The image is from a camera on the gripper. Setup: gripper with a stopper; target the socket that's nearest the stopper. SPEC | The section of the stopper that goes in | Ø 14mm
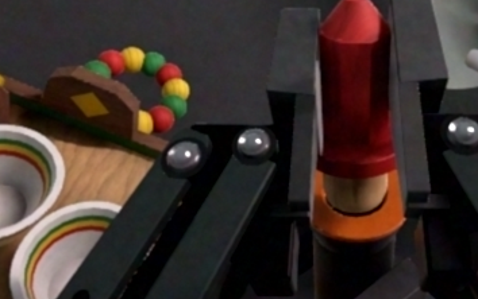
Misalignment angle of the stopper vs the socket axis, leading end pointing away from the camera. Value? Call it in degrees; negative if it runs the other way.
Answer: -0.9

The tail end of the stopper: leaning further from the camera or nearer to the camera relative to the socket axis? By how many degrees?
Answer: 0.9° further

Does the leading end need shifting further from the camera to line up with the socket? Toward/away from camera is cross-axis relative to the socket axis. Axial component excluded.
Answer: yes

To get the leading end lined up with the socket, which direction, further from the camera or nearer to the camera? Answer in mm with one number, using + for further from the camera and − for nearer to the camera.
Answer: +8
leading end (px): (354, 192)
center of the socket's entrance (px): (354, 192)
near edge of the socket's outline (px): (354, 215)
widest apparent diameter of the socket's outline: 61 px
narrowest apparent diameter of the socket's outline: 43 px
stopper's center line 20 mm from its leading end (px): (354, 116)
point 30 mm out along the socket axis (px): (356, 85)
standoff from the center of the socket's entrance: 7 mm
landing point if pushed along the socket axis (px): (354, 216)
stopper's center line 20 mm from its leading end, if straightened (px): (356, 117)
